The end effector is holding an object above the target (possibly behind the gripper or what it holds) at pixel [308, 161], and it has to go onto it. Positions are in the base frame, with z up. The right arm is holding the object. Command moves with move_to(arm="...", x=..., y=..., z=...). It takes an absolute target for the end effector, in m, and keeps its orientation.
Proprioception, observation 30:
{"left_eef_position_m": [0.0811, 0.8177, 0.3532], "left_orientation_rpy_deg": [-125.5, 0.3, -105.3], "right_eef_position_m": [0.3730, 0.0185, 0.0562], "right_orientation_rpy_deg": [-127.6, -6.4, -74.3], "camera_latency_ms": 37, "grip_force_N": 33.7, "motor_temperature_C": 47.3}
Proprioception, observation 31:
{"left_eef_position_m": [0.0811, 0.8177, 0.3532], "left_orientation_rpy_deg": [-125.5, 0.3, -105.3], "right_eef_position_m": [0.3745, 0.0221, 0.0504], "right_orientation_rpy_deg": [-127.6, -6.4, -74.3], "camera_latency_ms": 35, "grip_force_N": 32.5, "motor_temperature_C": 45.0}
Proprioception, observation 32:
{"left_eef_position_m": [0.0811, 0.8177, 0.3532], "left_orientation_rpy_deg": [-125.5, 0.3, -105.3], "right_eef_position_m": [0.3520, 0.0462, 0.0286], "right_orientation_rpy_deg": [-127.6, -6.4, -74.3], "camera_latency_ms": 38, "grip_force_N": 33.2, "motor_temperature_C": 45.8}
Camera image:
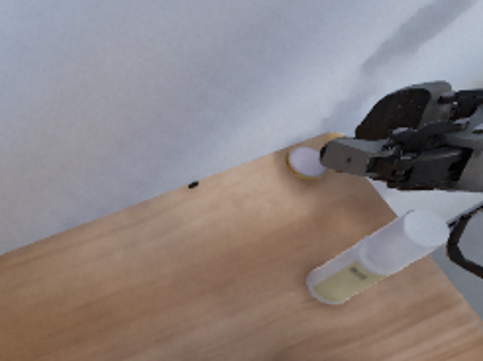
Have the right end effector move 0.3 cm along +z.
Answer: move_to(arm="right", x=0.3520, y=0.0462, z=0.0316)
